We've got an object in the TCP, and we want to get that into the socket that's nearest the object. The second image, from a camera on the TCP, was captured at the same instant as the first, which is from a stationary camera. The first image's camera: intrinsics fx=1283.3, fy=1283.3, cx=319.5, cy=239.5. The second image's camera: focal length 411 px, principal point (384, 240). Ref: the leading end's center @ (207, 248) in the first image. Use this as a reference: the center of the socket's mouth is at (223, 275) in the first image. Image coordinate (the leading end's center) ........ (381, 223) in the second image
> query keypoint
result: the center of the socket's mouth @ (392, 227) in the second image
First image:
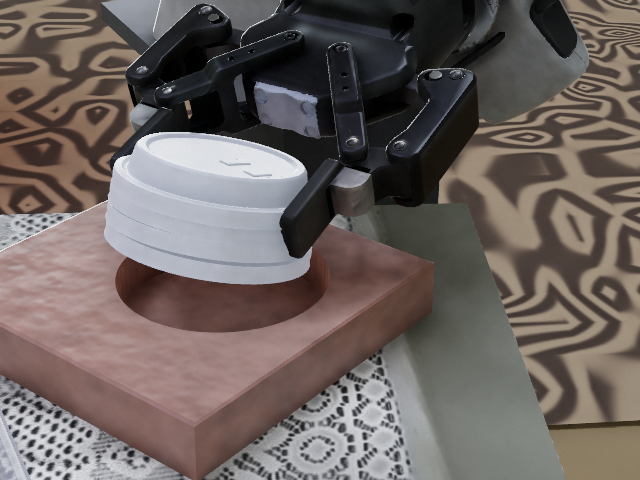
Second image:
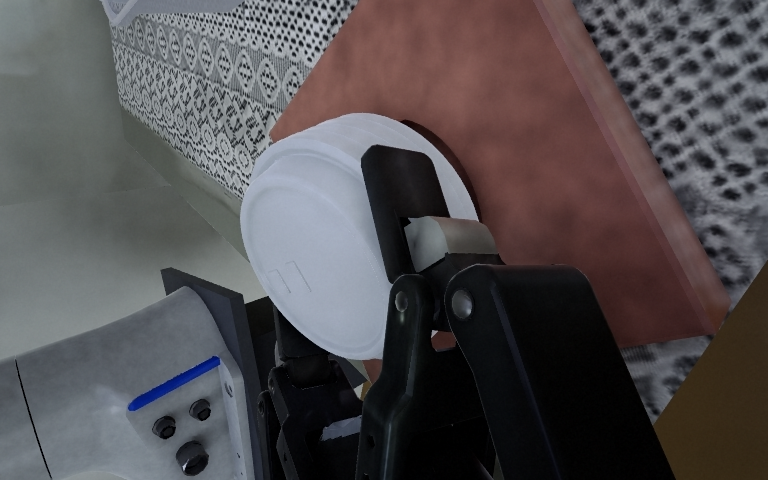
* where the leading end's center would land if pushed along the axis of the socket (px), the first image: (208, 271)
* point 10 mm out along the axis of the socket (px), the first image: (222, 253)
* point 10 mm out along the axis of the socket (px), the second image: (374, 232)
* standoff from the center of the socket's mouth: 10.5 mm
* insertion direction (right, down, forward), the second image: [0.72, -0.22, 0.66]
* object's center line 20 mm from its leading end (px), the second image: (347, 248)
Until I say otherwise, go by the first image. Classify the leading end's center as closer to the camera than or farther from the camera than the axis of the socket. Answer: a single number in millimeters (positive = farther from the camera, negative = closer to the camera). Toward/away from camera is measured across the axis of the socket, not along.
3.5
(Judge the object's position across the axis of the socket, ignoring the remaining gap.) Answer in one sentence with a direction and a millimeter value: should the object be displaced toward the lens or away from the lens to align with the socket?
It should be displaced 3.5 mm toward the lens.
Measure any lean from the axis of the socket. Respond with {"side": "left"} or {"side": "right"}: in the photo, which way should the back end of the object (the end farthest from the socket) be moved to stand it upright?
{"side": "left"}
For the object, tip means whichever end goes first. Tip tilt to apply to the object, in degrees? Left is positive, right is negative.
-11°
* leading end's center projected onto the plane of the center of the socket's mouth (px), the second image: (401, 217)
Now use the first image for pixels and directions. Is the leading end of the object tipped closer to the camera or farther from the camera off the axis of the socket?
closer
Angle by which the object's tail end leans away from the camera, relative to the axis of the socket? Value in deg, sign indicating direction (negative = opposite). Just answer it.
12
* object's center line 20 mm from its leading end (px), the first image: (215, 200)
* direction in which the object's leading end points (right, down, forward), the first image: [-0.18, 0.95, 0.27]
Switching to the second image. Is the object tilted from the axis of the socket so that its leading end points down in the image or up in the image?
up
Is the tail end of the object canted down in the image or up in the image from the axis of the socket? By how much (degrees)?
16 degrees down
